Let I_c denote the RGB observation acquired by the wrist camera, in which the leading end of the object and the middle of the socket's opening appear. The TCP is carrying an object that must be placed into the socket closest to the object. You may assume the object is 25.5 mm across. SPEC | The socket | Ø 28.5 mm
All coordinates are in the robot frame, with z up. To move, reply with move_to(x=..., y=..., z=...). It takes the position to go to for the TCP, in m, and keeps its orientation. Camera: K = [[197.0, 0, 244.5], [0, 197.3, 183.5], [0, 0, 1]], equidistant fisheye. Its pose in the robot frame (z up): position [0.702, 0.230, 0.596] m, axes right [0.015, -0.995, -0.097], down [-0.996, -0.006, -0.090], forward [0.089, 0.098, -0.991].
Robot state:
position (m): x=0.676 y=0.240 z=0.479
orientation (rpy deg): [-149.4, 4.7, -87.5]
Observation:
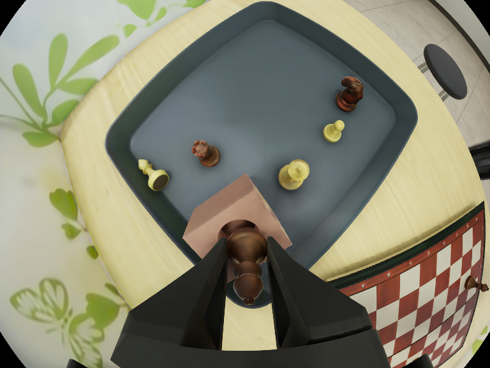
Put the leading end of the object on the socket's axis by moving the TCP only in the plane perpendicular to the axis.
move_to(x=0.677, y=0.244, z=0.480)
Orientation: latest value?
[-149.4, 4.7, -87.5]
